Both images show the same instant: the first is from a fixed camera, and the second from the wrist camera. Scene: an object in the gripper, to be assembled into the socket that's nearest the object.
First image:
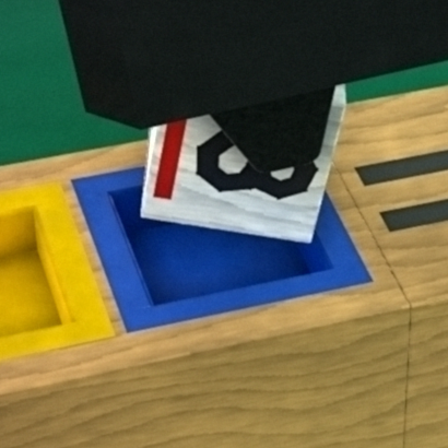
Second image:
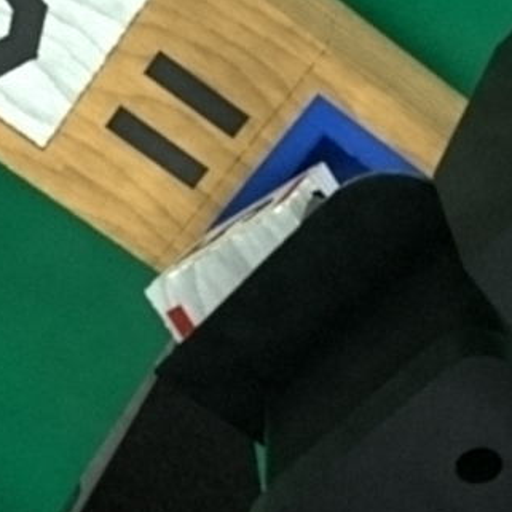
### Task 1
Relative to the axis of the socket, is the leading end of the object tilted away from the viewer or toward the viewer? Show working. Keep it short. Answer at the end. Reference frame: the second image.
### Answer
Leading end at x=302, y=262
10 mm back along its center line: x=291, y=280
If it were straight, that would be at x=298, y=288
The difference has a component of 5.9 px toward the viewer
At about 4.72 px/mm, that's 5.9 / 4.72 = 1.3 mm
Its tail end leans asin(1.3 / 10) = 7° that way, so its leading end points away from the viewer
Final answer: away
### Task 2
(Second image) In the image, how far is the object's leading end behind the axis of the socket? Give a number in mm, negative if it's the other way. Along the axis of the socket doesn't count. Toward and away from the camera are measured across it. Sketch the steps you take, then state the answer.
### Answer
The second image: leading end at x=302, y=262, socket at x=338, y=239
The first image: leading end at x=228, y=180, socket at x=217, y=229
Let g be the gap along the axis, d the offset away from the second image's camera, and s the offset to the right in the second image
s ≈ -6.3 mm
In the second image it looks 5.4 mm out along the axis: 0.45 g + 0.89 d + 0.04 s = 5.4
In the first image it looks 8.8 mm out along the axis: 0.77 g + 0.45 d - 0.45 s = 8.8
Solving: g = 5.7 mm, d = 3.5 mm
Final answer: 3.5
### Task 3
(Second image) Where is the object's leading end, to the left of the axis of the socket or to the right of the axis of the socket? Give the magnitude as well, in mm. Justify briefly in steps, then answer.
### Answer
Leading end at x=302, y=262, socket at x=338, y=239
Gap along the axis ≈ 5.7 mm
Pushed straight in, it lands at x=305, y=249
Its miss has a component of 31.2 px to the left
Scale that way ≈ 4.93 px/mm
Offset = 31.2 / 4.93 = 6.3 mm
Final answer: left, 6.3 mm
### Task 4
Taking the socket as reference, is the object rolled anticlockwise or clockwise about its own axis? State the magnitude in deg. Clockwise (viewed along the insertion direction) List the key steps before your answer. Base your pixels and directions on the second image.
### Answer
Across its leading end, its midline runs from x=261, y=199 to x=344, y=325
Matched to the socket, that would run from x=244, y=213 to x=361, y=312
So it's rolled about 18° clockwise
Final answer: clockwise, 18°
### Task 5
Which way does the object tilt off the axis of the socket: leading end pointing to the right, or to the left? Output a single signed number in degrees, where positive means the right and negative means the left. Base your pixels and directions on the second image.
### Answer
9
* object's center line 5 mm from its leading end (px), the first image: x=233, y=158
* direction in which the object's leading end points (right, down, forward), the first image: [-0.23, 0.76, 0.60]
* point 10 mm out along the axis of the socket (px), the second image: x=335, y=262
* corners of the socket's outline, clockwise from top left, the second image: x=323, y=133, x=452, y=228, x=352, y=336, x=228, y=248
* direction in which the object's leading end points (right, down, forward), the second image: [0.21, -0.18, 0.96]
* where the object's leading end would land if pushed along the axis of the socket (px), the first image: x=228, y=205
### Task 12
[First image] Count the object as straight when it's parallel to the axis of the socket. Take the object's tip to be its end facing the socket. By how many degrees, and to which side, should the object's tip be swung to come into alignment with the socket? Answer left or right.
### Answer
11 degrees, right
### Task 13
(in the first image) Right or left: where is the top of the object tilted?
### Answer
right
